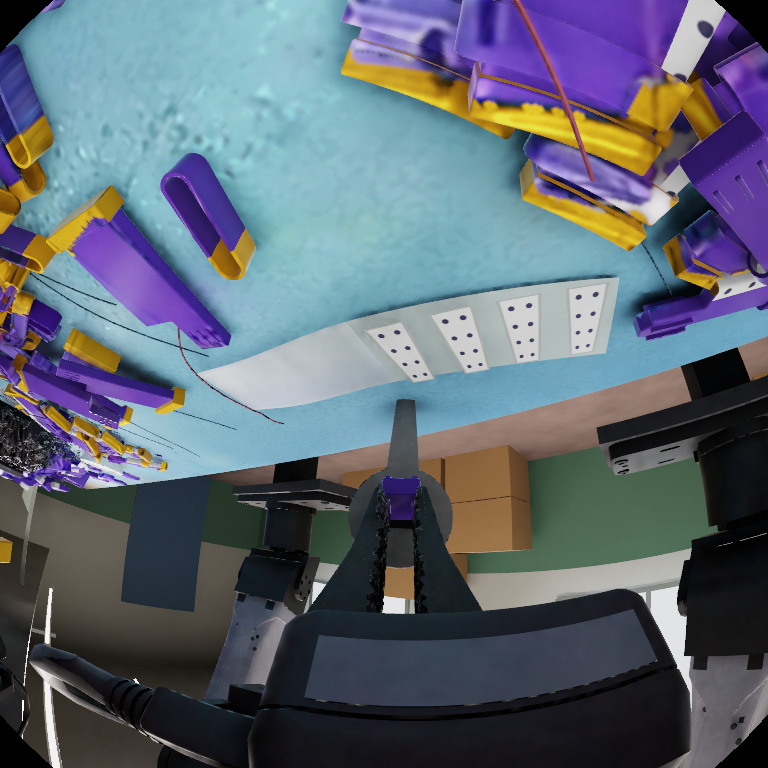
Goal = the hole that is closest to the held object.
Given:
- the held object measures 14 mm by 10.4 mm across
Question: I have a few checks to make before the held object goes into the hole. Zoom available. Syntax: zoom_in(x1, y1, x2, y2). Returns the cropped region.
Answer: zoom_in(370, 460, 470, 560)
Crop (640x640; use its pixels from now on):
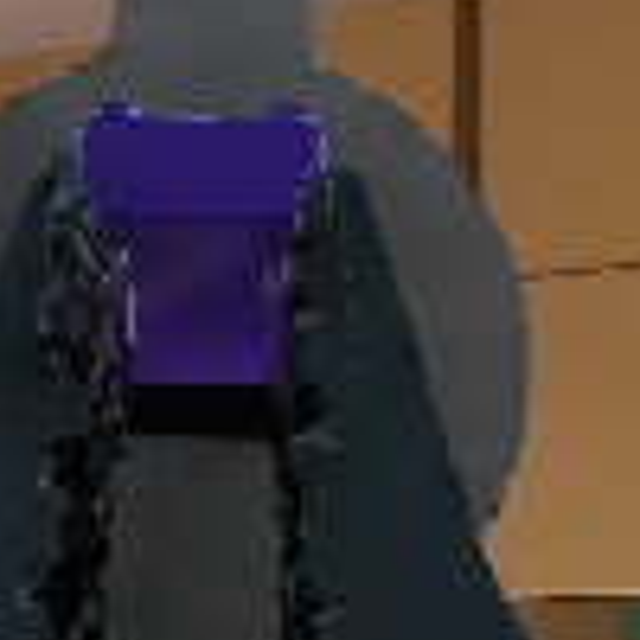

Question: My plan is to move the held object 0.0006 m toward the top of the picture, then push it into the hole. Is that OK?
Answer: Not yet. Swing the held object's tail end 17.9 degrees toward the bottom of the picture, pivoting on its leading end. Then make that move, and push it straight in.

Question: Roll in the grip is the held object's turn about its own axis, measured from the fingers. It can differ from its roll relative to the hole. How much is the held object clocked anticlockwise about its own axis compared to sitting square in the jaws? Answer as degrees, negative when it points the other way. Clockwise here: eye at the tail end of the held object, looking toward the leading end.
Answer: -0.7

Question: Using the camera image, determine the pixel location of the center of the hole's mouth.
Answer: [196, 363]

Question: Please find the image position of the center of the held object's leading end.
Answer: [201, 338]

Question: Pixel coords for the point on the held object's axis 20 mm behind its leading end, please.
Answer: [198, 195]

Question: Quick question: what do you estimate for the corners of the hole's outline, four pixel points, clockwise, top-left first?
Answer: [101, 286], [298, 294], [292, 441], [91, 432]

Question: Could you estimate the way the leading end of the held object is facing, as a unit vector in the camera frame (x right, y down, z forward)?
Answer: [0.05, 0.72, 0.69]

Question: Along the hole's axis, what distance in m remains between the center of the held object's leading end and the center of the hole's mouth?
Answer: Hard to tell from nearly end-on: roughly 0.0160 to 0.0340 m. A look from the side would settle it.

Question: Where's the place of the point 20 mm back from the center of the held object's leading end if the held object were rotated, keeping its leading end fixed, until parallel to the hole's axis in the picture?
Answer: [199, 296]

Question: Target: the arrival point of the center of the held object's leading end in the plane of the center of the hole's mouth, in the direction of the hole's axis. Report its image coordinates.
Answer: [202, 371]
